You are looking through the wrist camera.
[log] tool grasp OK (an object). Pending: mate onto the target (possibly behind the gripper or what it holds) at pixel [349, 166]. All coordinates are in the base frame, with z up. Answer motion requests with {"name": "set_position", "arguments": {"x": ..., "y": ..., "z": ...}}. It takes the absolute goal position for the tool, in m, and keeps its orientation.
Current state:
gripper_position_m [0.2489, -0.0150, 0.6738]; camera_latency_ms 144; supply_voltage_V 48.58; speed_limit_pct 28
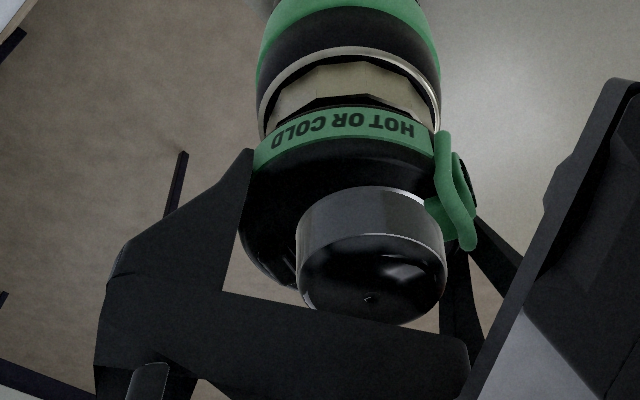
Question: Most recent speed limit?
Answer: 28%
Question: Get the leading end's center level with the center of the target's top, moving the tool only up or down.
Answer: {"name": "set_position", "arguments": {"x": 0.2489, "y": -0.0150, "z": 0.6580}}
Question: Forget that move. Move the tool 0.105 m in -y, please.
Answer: {"name": "set_position", "arguments": {"x": 0.2489, "y": -0.1200, "z": 0.6738}}
